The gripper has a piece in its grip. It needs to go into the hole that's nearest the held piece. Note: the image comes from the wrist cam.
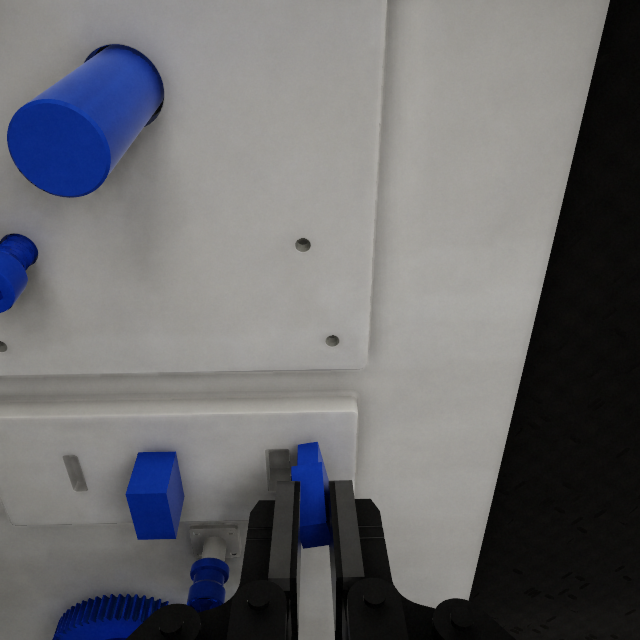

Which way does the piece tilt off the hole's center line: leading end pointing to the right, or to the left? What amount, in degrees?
0.5 degrees right
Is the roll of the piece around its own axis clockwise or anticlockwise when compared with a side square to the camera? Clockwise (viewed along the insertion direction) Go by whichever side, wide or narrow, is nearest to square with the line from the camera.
anticlockwise
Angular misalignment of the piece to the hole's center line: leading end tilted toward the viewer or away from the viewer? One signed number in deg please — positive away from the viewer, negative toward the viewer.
0.4
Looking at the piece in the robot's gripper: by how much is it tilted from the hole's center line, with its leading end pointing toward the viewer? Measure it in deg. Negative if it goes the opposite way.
-0.4
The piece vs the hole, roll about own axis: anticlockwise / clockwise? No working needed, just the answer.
anticlockwise
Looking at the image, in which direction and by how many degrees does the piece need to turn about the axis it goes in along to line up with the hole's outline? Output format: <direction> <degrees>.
clockwise 11.5
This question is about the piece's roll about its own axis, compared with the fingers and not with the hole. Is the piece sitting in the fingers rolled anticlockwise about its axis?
yes
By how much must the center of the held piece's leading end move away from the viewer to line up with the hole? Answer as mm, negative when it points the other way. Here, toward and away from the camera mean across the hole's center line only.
5.4
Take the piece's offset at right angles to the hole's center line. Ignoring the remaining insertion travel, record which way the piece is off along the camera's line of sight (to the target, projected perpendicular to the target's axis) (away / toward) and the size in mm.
Toward, 5.4 mm
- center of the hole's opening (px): (278, 471)
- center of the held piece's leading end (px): (313, 463)
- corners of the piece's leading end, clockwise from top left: (297, 444), (317, 441), (329, 481), (310, 484)
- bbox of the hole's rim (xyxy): [264, 449, 291, 491]
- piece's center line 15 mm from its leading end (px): (314, 502)
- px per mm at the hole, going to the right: 3.1
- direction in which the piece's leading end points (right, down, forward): [-0.02, -0.55, 0.83]
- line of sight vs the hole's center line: 48.0 degrees
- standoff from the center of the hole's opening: 1.8 mm
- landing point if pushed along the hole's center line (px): (313, 459)
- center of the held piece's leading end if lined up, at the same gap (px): (278, 475)
